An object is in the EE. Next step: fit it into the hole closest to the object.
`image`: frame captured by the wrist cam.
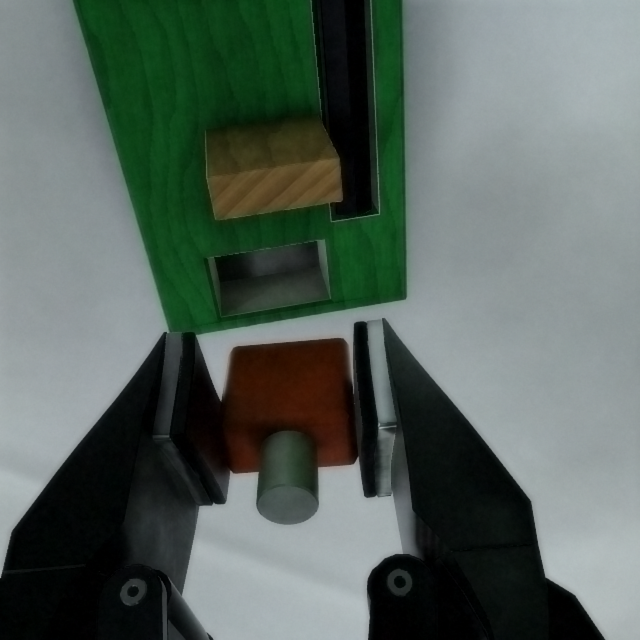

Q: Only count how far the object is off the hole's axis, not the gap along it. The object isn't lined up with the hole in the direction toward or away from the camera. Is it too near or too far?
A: Too far
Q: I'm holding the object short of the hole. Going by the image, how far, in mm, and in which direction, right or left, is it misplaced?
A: 1.0 mm, right
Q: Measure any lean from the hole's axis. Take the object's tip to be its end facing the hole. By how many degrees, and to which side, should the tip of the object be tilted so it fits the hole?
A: 8° to the left
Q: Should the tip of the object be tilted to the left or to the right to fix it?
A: The tip should be tilted to the left.
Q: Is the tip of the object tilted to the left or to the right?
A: The tip is tilted to the right.
